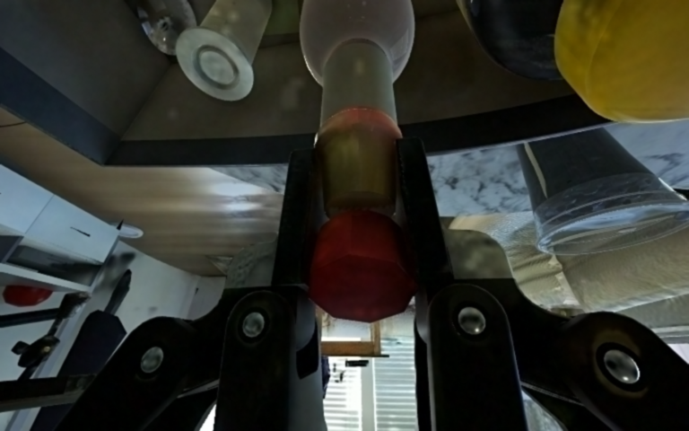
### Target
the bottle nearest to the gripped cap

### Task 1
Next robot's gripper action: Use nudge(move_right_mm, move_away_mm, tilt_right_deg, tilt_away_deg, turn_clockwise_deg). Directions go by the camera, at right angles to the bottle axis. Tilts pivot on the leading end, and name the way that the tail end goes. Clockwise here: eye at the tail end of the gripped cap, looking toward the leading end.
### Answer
nudge(-0.1, -6.7, 1, 24, 0)
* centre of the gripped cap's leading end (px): [360, 246]
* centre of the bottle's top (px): [359, 211]
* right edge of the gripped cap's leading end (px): [406, 246]
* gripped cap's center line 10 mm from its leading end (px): [360, 276]
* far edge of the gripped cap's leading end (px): [361, 275]
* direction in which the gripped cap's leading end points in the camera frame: [0.05, -0.59, 0.80]
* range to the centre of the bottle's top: 6.1 cm
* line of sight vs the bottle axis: 60°
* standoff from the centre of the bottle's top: 6.6 mm
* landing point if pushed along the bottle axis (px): [360, 224]
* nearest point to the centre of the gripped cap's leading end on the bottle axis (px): [360, 235]
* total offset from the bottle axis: 6.7 mm
